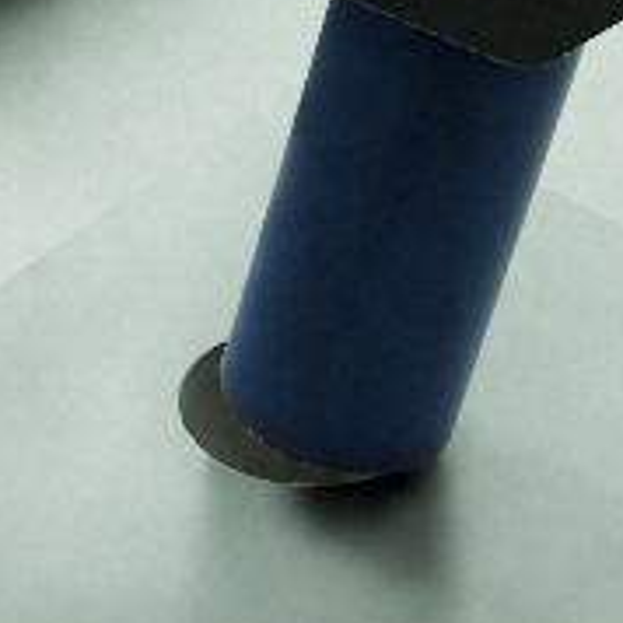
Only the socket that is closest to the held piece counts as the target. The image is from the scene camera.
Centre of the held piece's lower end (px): (335, 402)
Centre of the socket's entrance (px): (306, 403)
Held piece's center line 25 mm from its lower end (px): (434, 92)
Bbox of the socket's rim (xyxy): [179, 326, 434, 483]
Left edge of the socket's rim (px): (178, 395)
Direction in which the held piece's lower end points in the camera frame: [-0.18, 0.75, 0.63]
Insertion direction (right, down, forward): [0.01, 0.77, 0.64]
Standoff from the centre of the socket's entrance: 3.3 mm
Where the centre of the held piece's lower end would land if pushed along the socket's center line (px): (332, 441)
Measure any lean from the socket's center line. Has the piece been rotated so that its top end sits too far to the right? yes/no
yes
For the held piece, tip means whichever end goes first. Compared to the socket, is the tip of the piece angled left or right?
Left.
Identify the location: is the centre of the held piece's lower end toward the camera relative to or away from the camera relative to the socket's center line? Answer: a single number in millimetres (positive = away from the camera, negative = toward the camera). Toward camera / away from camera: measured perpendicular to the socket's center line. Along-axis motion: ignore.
-3.9
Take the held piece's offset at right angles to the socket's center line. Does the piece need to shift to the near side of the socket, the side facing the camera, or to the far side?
far
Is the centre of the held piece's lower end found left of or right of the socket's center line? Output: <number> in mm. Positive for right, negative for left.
1.9
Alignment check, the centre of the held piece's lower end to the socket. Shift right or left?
Left
